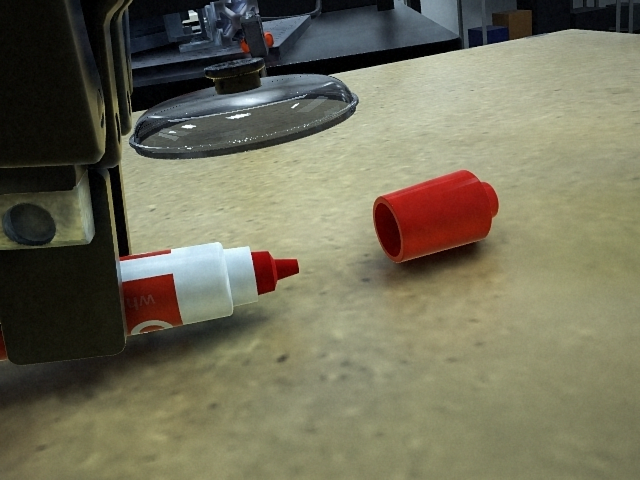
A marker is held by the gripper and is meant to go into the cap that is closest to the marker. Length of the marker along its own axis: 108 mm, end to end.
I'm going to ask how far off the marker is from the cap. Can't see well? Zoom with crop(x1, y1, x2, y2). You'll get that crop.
crop(90, 110, 460, 480)
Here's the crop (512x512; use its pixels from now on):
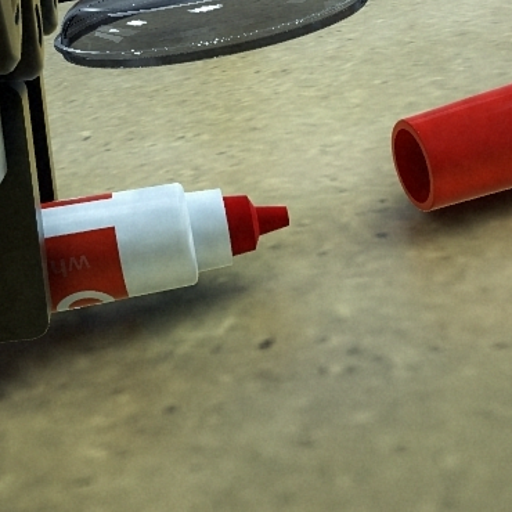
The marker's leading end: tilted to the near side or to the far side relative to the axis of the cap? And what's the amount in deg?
6° to the near side
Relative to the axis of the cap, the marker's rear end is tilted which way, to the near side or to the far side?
far side
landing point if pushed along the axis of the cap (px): (420, 175)
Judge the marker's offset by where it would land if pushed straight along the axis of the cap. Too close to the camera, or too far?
Too close.
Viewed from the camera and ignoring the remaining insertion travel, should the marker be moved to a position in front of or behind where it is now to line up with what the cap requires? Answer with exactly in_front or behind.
behind
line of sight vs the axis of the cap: 68°
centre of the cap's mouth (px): (411, 166)
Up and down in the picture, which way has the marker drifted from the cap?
Down
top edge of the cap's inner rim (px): (400, 129)
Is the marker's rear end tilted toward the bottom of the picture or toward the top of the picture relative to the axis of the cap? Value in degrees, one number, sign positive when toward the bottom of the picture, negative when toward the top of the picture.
-7
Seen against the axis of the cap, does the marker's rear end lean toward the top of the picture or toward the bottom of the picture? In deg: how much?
7° up
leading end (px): (287, 215)
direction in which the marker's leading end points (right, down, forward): [0.97, -0.16, 0.17]
